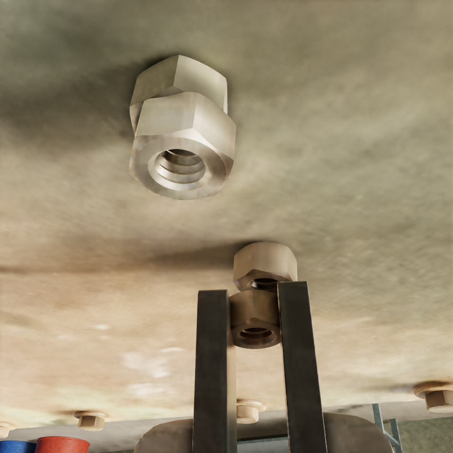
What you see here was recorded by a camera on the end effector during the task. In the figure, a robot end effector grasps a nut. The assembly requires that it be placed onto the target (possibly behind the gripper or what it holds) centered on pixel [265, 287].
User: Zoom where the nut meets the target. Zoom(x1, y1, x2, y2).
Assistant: zoom(150, 230, 320, 400)
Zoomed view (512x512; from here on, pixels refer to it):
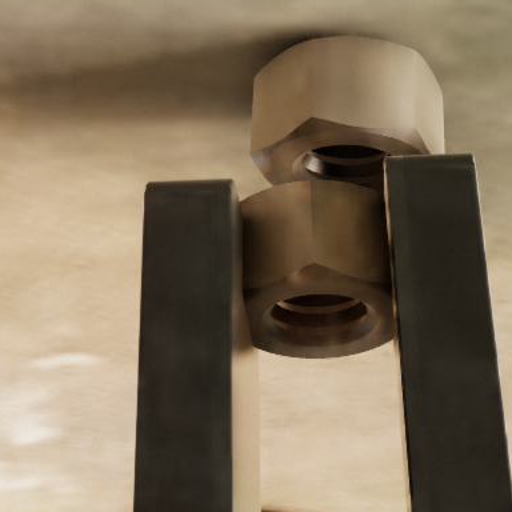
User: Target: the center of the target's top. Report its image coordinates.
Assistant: (347, 171)
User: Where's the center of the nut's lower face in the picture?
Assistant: (314, 223)
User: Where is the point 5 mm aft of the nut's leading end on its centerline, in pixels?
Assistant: (317, 278)
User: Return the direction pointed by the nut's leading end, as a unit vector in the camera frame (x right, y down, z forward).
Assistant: [0.00, -0.77, 0.64]
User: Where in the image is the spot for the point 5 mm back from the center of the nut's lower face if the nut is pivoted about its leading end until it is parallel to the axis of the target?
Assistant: (313, 280)
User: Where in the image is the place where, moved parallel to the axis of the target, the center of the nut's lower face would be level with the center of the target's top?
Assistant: (315, 189)
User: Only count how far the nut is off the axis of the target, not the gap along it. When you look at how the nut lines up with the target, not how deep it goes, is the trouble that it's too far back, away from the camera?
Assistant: Yes
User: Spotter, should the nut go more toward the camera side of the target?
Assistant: Yes
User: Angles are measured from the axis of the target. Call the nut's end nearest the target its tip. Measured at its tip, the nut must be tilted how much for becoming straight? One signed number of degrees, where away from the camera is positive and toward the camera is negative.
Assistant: -5.1°
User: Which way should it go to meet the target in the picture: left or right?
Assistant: Right
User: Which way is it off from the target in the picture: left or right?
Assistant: Left
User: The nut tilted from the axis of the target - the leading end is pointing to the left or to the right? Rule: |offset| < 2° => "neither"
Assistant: Left
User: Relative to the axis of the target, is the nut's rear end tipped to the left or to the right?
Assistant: Right
